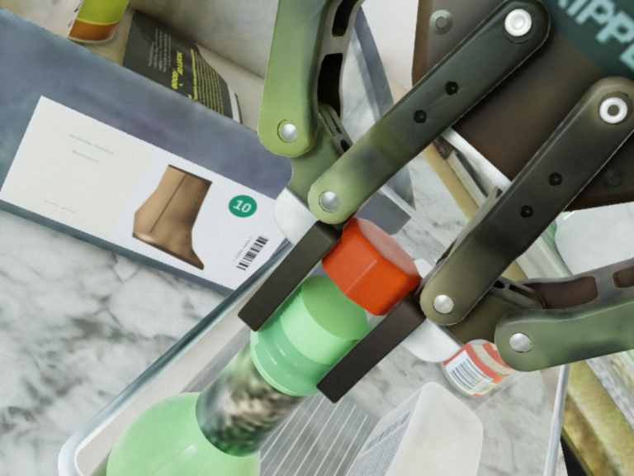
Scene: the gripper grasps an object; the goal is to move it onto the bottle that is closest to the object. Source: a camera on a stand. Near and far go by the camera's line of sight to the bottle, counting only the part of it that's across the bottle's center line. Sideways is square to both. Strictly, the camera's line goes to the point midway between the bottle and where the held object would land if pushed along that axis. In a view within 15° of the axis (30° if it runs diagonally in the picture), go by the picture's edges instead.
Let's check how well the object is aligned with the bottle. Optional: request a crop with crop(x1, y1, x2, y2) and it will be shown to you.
crop(260, 220, 410, 370)
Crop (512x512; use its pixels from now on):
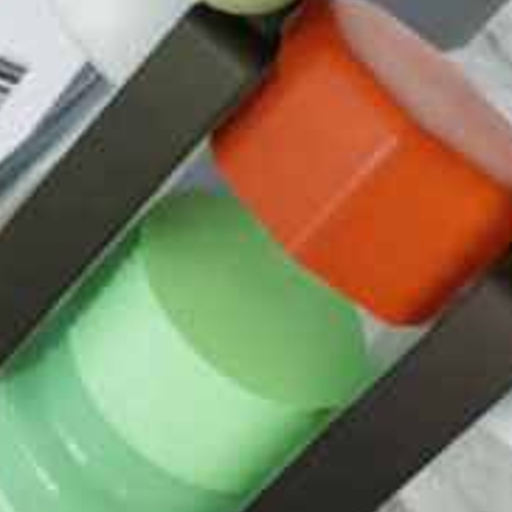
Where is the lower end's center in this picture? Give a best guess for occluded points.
(322, 216)
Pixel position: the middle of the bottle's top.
(256, 294)
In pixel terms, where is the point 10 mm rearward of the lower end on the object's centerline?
(407, 123)
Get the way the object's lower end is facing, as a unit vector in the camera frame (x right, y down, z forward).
[-0.63, 0.72, 0.30]
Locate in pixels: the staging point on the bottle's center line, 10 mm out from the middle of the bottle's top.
(328, 216)
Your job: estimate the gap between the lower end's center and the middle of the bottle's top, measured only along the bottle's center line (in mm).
9.6 mm
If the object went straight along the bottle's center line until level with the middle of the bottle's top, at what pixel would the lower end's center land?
(253, 290)
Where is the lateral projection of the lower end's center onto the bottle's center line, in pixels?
(325, 220)
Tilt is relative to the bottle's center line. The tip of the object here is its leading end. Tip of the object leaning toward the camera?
Yes
